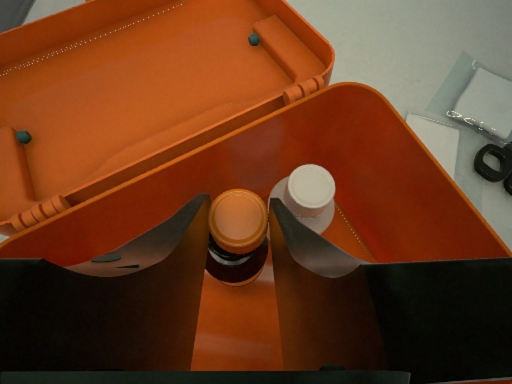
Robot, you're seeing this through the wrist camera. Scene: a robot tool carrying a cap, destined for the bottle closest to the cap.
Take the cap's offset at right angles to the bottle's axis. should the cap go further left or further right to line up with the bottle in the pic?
further left

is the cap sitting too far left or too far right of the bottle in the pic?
too far right

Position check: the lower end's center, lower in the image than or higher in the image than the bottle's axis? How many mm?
Higher, 3.0 mm

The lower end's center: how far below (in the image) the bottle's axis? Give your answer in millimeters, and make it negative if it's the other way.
-3.0
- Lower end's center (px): (239, 224)
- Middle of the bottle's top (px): (230, 235)
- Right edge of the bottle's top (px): (252, 235)
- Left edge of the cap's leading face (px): (210, 224)
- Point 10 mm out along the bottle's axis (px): (229, 231)
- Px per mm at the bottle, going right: 1.8
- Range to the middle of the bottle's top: 17.4 cm
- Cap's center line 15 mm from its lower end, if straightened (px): (238, 217)
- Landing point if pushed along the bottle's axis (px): (240, 230)
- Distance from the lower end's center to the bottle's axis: 6.0 mm
